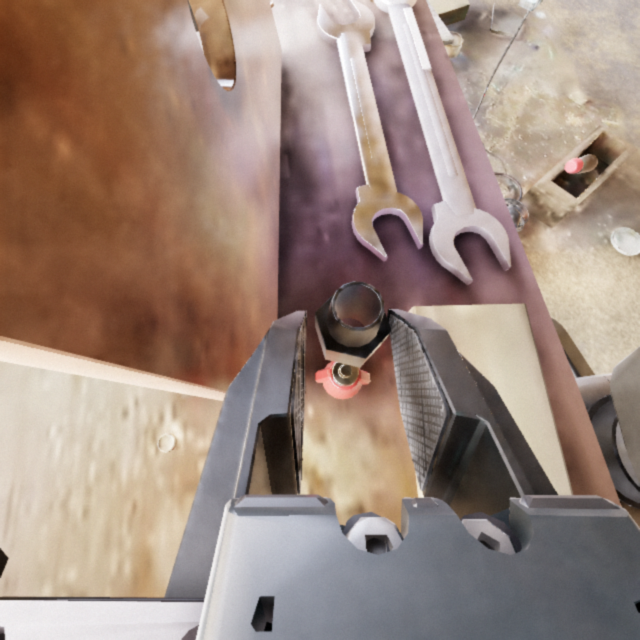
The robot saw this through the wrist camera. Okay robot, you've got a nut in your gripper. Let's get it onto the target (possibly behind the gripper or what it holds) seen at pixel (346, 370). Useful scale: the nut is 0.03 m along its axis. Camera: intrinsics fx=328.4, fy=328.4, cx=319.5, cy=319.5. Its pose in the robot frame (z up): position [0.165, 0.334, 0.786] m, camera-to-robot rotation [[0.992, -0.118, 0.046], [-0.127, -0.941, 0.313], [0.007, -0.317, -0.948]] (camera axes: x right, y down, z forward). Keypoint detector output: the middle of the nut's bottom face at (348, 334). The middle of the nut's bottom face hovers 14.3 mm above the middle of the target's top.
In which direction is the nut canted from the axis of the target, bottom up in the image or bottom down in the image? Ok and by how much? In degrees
0°
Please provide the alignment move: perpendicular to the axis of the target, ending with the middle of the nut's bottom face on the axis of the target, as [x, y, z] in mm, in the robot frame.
[-1.4, -10.3, 0.0]
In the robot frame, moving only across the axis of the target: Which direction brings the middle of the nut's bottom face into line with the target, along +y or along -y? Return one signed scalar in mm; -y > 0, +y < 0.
10.3
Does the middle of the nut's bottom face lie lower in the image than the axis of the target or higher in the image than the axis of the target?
higher
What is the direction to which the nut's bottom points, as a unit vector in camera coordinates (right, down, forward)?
[0.00, 0.32, 0.95]
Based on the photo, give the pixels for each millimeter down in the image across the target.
2.5
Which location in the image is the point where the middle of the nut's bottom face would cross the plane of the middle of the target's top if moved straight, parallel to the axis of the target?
(345, 344)
